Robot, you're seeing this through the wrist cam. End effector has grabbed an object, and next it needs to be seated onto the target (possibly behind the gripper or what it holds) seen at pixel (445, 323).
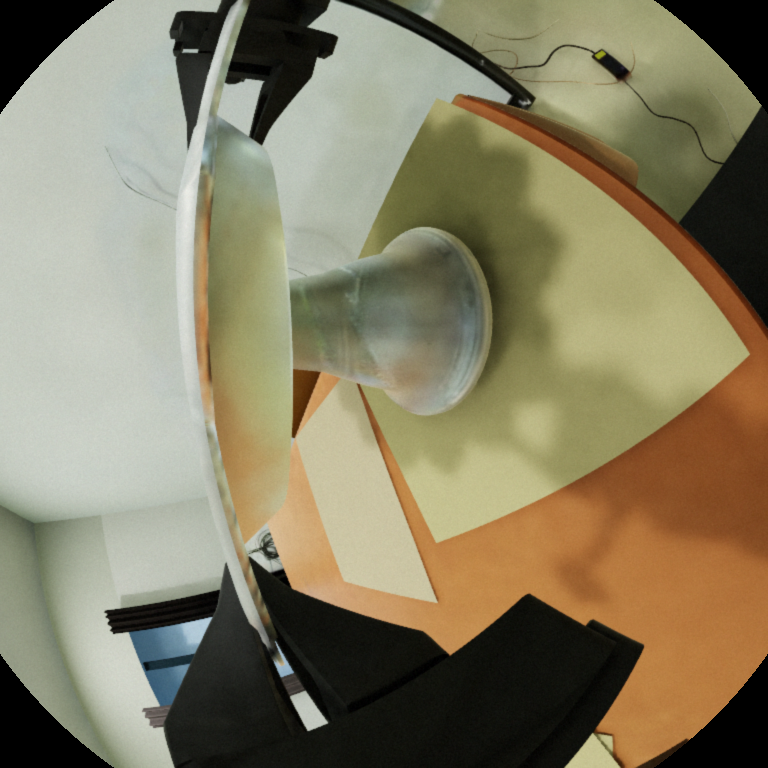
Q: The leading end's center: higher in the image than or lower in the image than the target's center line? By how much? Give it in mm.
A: Higher, 1.5 mm

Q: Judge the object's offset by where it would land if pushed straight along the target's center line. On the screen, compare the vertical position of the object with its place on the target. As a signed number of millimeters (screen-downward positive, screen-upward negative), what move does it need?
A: +1.5 mm

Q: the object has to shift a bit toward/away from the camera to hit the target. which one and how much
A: toward, 17.5 mm

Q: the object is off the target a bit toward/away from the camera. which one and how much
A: away, 17.5 mm

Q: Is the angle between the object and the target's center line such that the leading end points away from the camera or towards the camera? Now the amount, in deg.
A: Towards, 1°

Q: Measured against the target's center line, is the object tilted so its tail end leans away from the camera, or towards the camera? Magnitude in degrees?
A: Away, 1°
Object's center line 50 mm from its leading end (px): (361, 321)
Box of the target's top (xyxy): [330, 97, 751, 543]
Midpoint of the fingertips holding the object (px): (241, 571)
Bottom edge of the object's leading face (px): (418, 412)
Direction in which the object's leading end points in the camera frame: [0.83, -0.12, 0.54]
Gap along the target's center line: 11.7 mm
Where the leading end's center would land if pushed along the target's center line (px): (430, 321)
